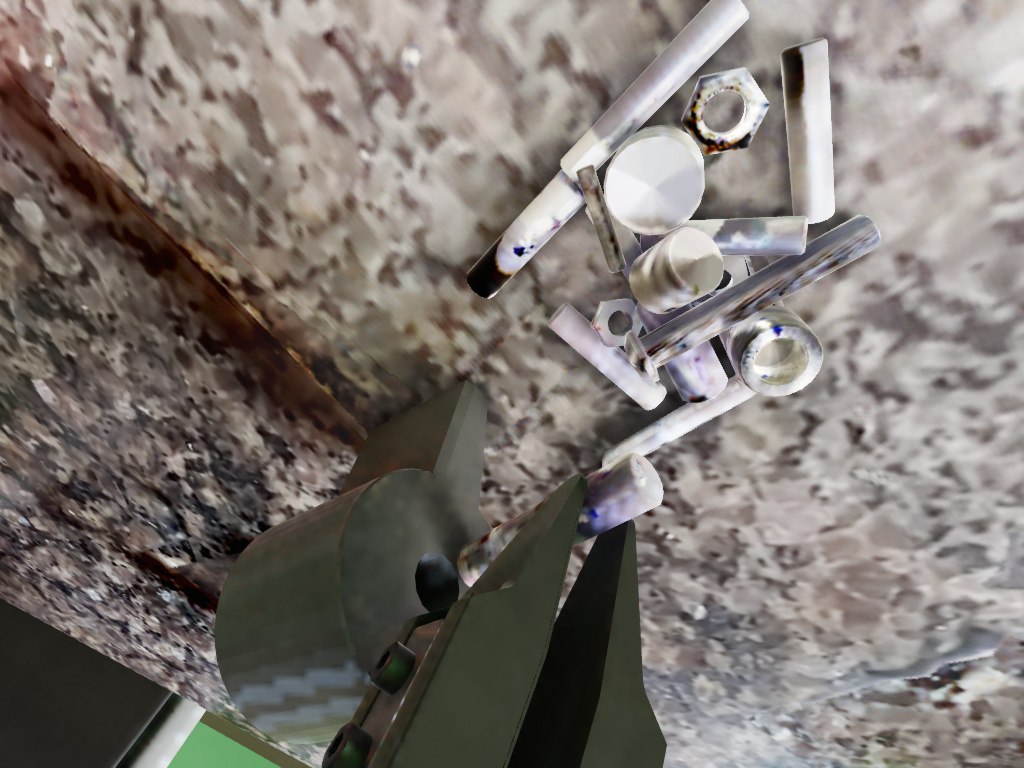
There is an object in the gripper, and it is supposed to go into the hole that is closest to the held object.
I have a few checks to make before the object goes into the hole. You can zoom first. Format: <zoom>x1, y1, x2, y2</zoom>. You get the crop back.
<zoom>370, 510, 550, 690</zoom>
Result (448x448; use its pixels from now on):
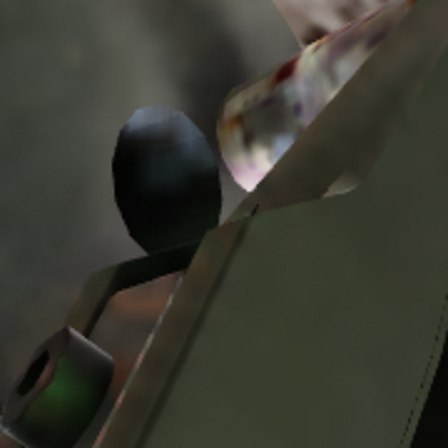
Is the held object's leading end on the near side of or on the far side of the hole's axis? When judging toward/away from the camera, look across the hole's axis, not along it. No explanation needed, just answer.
Far side
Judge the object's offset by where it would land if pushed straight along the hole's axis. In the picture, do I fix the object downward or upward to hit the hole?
Fix it downward in the picture.
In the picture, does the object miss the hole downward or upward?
It misses upward in the picture.
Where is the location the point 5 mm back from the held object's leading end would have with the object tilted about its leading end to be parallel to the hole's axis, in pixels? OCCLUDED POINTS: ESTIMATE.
x=303, y=130
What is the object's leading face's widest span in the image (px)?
121
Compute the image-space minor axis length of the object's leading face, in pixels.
82
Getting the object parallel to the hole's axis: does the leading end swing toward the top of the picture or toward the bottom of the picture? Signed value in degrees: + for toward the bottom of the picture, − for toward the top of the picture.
-7.0
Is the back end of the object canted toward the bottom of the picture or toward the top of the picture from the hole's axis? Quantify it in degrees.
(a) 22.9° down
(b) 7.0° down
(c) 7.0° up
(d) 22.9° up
c
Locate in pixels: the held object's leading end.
x=256, y=144
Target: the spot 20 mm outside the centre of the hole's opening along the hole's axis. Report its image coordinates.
x=371, y=119
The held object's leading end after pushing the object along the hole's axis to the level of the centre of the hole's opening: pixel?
x=242, y=149
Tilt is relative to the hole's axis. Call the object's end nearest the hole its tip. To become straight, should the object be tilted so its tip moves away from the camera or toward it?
It should be tilted so its tip moves toward the camera.
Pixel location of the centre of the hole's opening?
x=169, y=183
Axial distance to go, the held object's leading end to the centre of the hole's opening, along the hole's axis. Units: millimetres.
1.6 mm
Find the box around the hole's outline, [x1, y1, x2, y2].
[112, 104, 222, 265]
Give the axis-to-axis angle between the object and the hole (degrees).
9.1
